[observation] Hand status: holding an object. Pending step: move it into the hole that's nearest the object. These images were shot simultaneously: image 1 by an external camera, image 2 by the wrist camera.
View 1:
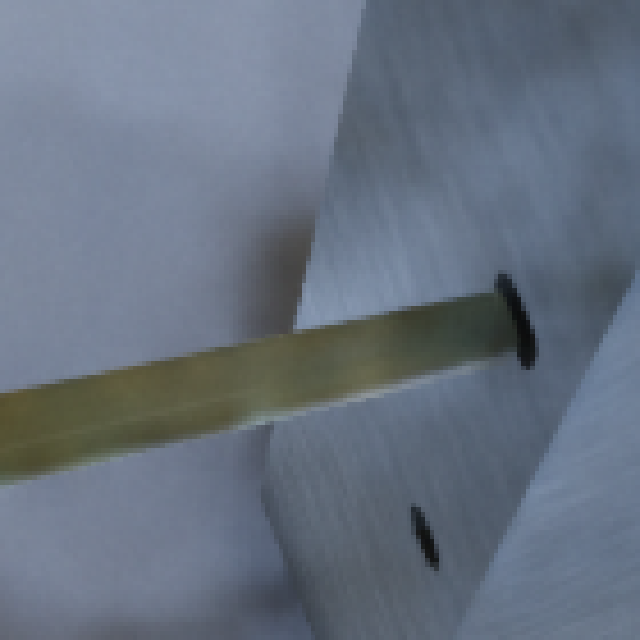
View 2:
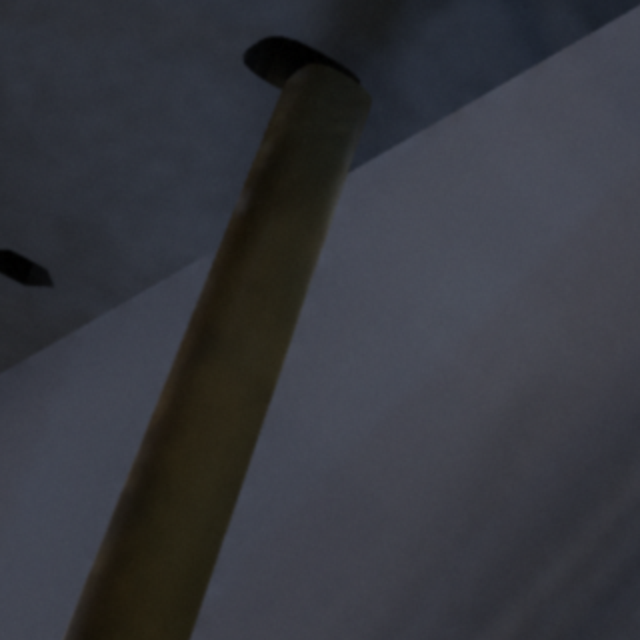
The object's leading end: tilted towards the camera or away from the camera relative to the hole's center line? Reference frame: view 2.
Away
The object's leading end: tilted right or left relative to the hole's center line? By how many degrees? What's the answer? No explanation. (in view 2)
1.0° left
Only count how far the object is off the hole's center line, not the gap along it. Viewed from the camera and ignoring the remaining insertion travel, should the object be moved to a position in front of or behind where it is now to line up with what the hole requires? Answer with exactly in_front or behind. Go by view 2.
behind
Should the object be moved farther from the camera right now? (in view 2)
Yes
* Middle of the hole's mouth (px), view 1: (515, 321)
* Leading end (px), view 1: (499, 327)
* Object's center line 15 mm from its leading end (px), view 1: (261, 381)
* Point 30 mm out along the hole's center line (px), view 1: (29, 490)
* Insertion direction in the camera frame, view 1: [0.92, -0.29, 0.25]
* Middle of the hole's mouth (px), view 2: (301, 72)
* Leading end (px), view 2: (327, 95)
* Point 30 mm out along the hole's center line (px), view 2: (76, 626)
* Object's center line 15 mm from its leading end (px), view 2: (236, 341)
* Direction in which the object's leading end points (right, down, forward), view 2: [0.31, -0.76, 0.58]
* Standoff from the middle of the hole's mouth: 1.8 mm
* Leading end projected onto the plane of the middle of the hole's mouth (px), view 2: (339, 63)
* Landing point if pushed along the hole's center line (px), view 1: (528, 317)
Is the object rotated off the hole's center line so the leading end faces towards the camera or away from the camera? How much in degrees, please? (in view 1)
10.7° away
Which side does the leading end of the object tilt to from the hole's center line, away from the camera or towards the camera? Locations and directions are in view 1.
Away
